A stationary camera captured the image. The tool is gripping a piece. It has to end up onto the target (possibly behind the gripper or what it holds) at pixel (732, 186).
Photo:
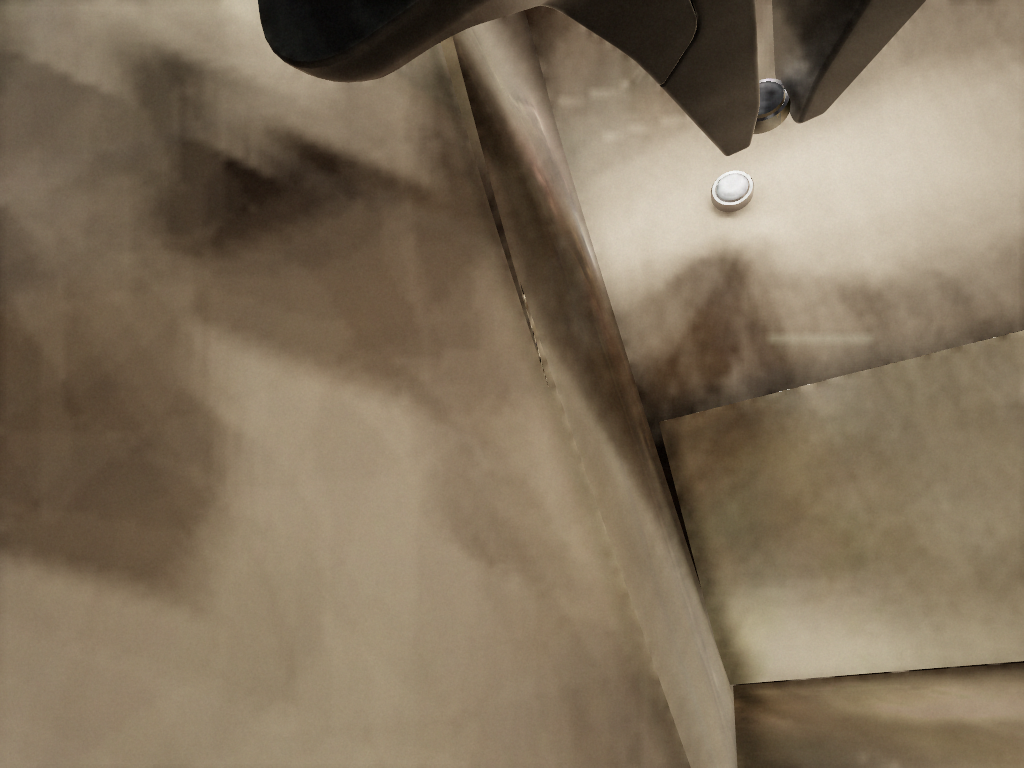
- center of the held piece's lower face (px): (761, 113)
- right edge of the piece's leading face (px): (790, 107)
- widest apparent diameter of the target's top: 44 px
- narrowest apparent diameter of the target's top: 34 px
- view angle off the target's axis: 31°
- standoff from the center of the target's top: 23 mm
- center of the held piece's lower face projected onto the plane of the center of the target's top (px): (753, 186)

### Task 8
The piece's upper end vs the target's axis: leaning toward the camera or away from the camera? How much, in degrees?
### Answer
3° away

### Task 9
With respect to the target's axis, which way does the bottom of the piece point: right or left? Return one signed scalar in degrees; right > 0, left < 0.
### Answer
3
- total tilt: 4°
